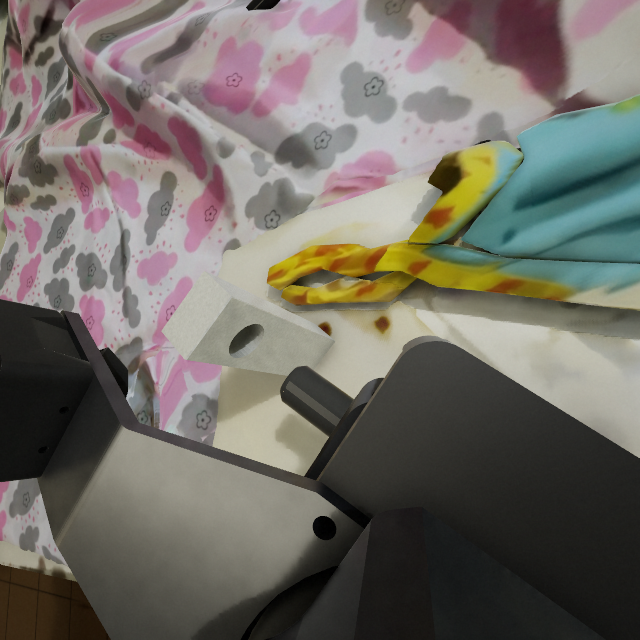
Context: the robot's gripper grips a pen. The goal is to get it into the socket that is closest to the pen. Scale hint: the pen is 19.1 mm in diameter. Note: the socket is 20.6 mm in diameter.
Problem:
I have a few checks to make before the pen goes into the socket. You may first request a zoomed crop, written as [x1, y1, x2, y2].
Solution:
[210, 280, 380, 450]
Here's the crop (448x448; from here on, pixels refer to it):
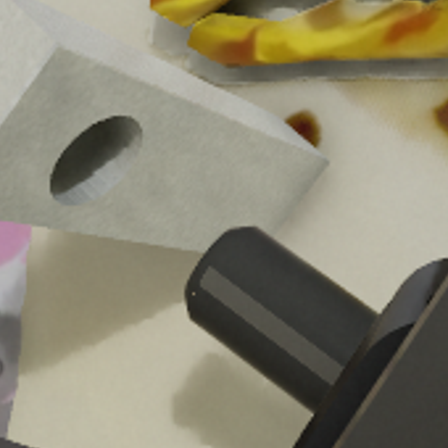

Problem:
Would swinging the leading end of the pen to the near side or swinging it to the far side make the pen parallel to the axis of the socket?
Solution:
far side

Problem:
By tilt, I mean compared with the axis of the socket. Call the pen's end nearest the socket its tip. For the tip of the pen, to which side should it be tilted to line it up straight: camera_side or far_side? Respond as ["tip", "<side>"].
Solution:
["tip", "far_side"]

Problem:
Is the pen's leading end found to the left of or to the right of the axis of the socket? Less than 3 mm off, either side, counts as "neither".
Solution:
neither

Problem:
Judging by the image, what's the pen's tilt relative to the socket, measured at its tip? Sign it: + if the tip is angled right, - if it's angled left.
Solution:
-8°

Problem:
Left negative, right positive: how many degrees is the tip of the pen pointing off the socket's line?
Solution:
-8°

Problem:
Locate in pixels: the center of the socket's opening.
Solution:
[97, 161]

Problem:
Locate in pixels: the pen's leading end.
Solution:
[210, 262]

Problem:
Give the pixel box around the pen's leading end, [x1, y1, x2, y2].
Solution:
[179, 221, 240, 302]

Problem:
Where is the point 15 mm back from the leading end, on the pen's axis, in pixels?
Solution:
[281, 314]

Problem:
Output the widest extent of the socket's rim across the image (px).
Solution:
113 px

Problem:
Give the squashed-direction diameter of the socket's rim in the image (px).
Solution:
61 px

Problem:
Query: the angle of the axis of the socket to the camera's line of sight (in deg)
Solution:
56 degrees

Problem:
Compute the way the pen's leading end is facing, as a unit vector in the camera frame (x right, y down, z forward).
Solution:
[-0.80, -0.54, 0.26]

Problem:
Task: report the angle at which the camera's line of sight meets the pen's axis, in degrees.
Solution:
77 degrees

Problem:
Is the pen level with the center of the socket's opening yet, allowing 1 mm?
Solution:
no

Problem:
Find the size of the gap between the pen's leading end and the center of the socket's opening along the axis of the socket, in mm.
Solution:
30.7 mm

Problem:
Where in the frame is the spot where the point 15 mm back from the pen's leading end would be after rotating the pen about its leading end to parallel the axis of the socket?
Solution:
[269, 321]

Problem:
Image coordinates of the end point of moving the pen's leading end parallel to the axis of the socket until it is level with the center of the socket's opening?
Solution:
[103, 154]

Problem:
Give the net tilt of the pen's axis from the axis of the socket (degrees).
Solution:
14 degrees
